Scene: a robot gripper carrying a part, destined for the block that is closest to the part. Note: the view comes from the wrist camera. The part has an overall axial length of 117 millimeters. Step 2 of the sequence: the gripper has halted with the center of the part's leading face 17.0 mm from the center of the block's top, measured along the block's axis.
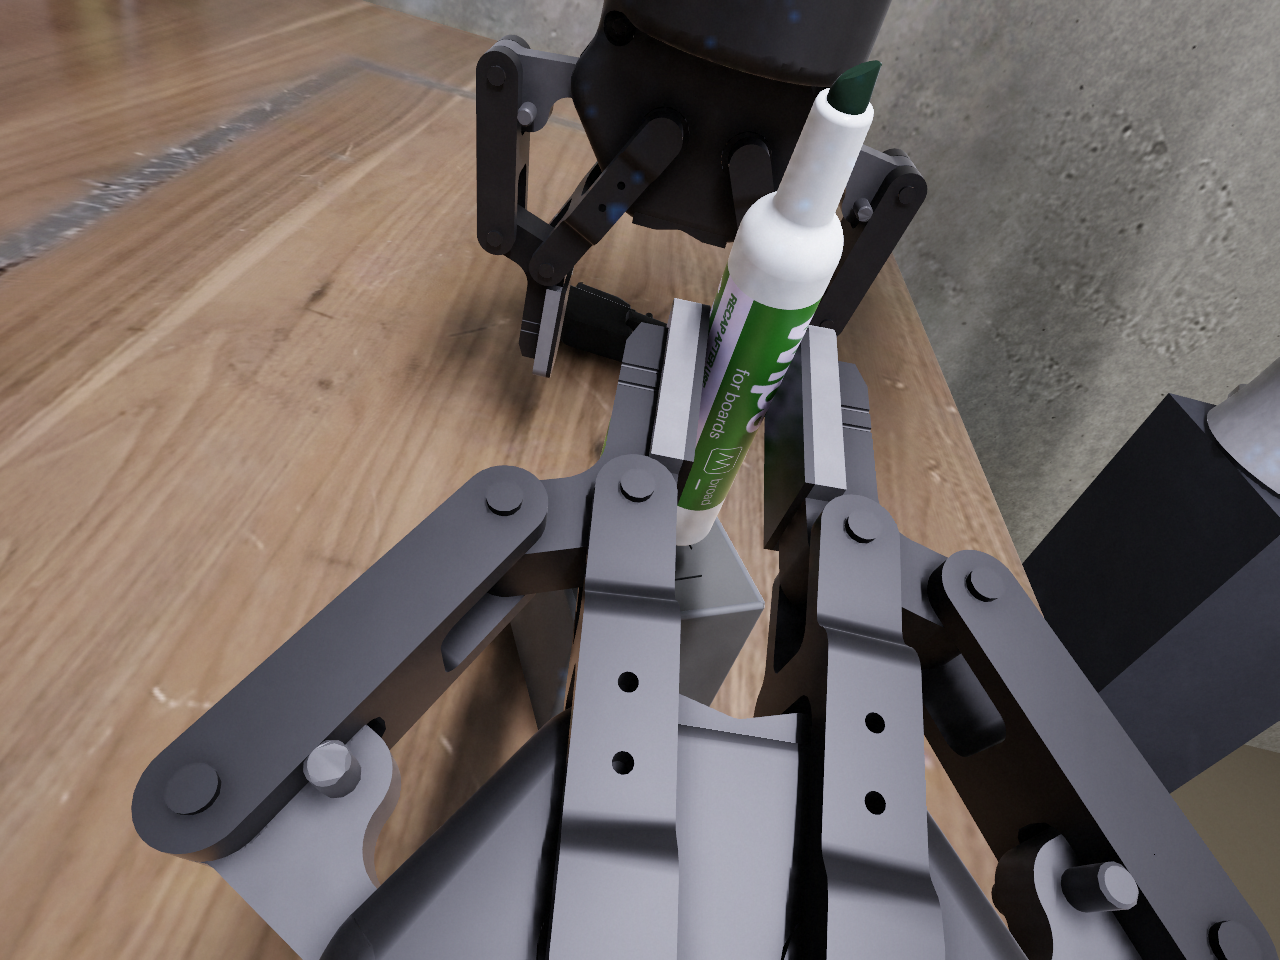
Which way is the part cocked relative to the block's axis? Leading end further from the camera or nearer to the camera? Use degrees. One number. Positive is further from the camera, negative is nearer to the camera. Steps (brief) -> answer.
If it were straight, the part would be seen about 49° from end-on
It's seen about 31° from end-on
Its upper end leans 49 - 31 = 18° nearer to the camera, so its leading end points further from the camera
Final answer: +18
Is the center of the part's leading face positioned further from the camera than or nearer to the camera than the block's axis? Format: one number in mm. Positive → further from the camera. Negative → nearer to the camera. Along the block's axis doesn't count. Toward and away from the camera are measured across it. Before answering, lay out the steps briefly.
Leading end at (678, 514), block at (643, 541)
Gap along the axis ≈ 17.0 mm
Pushed straight on, it lands at (661, 559)
Its miss has a component of 10.8 px nearer to the camera
Scale that way ≈ 2.56 px/mm
Offset = 10.8 / 2.56 = 4.2 mm
Final answer: -4.2
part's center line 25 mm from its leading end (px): (699, 462)
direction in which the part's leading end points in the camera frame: [-0.15, 0.52, 0.84]
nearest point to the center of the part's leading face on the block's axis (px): (659, 496)
